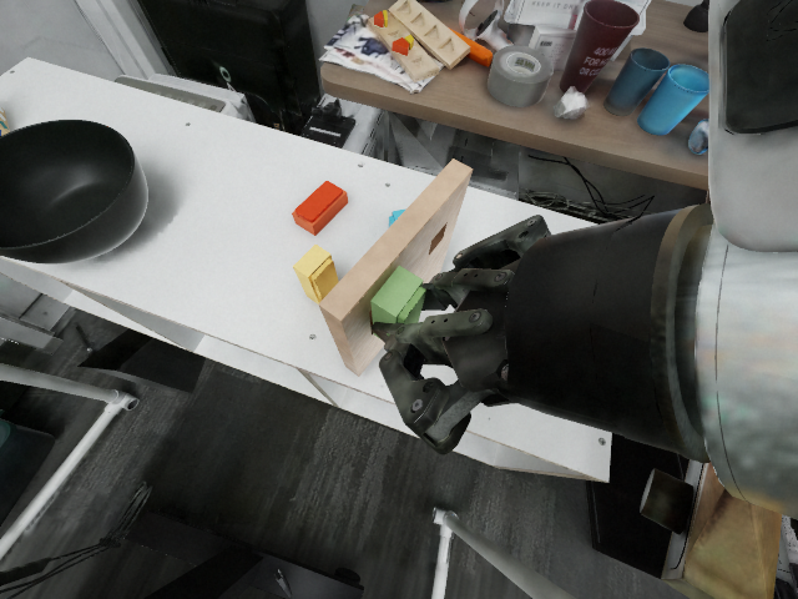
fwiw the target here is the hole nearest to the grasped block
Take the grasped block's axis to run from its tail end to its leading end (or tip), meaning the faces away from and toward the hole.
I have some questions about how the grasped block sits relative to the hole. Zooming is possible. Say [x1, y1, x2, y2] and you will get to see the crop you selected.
[320, 220, 450, 350]
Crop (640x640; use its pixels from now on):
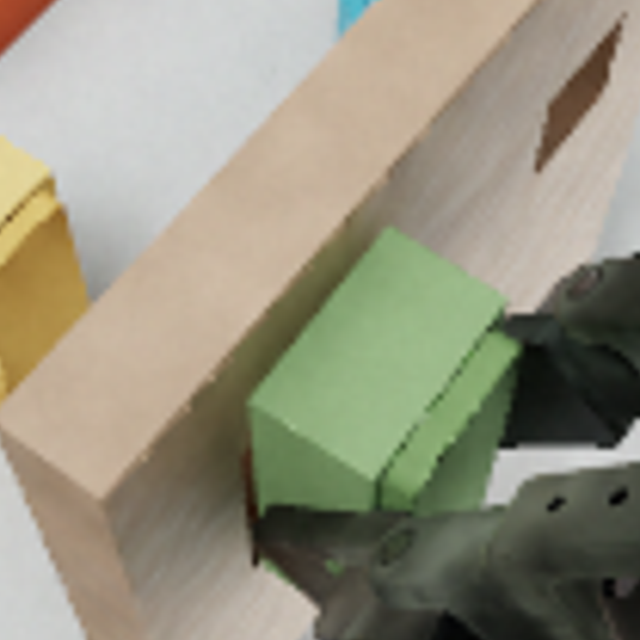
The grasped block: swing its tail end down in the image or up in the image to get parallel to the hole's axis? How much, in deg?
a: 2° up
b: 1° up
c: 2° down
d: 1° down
c
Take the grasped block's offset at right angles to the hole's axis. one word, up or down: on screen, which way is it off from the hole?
up
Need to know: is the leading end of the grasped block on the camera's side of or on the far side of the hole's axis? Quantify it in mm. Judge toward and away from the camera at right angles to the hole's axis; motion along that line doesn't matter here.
Unclear from this view: somewhere between 20 mm to the camera's side and 4 mm to the camera's side. I'd look again from closer, or from another side.
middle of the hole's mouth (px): (312, 419)
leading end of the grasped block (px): (319, 411)
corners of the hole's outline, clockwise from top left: (386, 234), (370, 426), (252, 572), (236, 410)
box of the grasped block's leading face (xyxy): [248, 223, 389, 567]
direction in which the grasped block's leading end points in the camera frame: [-0.83, -0.52, 0.21]
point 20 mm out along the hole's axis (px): (420, 493)
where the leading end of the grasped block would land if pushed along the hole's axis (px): (310, 405)
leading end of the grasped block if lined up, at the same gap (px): (322, 425)
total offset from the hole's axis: 6 mm
